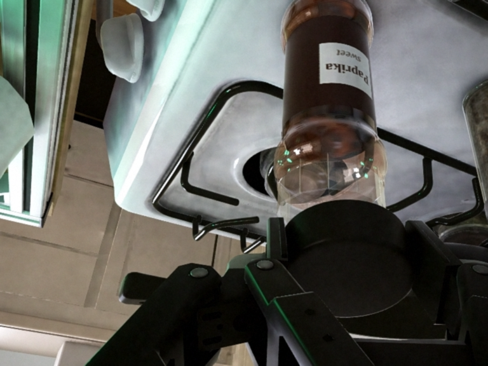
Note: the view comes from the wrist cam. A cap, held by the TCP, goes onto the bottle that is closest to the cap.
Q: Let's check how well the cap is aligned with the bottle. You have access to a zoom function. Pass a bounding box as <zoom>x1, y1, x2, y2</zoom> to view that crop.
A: <zoom>220, 130, 430, 340</zoom>
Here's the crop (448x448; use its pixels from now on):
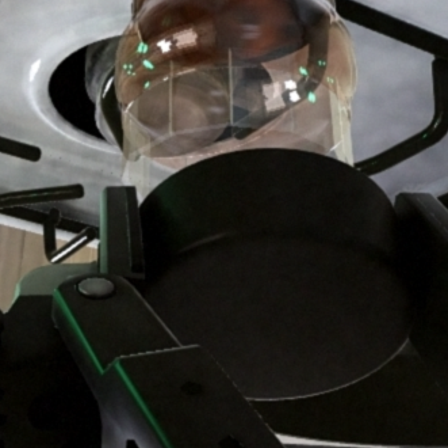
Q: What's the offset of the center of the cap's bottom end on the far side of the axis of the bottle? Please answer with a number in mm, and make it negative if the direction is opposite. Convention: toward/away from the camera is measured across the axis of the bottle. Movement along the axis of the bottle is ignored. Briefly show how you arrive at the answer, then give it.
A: Leading end at [260, 242], bottle at [234, 178]
Gap along the axis ≈ 11.3 mm
Pushed straight on, it lands at [258, 188]
Its miss has a component of 10.2 px farther from the camera
Scale that way ≈ 2.27 px/mm
Offset = 10.2 / 2.27 = 4.5 mm
So: 4.5
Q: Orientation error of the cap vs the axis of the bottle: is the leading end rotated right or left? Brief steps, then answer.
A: Leading end at [260, 242]
10 mm back along its center line: [265, 284]
If it were straight, that would be at [262, 293]
The difference has a component of 3.4 px right
At about 5.61 px/mm, that's 3.4 / 5.61 = 0.6 mm
Its tail end leans asin(0.6 / 10) = 3° that way, so its leading end points left
So: left
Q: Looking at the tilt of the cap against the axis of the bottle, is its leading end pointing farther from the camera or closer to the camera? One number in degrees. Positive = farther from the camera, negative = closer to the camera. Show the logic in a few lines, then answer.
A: If it were straight, the cap would be seen about 68° from end-on
It's seen about 49° from end-on
Its tail end leans 68 - 49 = 19° closer to the camera, so its leading end points farther from the camera
So: 19
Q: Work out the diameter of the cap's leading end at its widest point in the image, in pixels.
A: 270
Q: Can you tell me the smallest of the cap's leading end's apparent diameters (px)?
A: 174
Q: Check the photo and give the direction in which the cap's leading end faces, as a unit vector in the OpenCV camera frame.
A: [0.08, -0.66, 0.75]
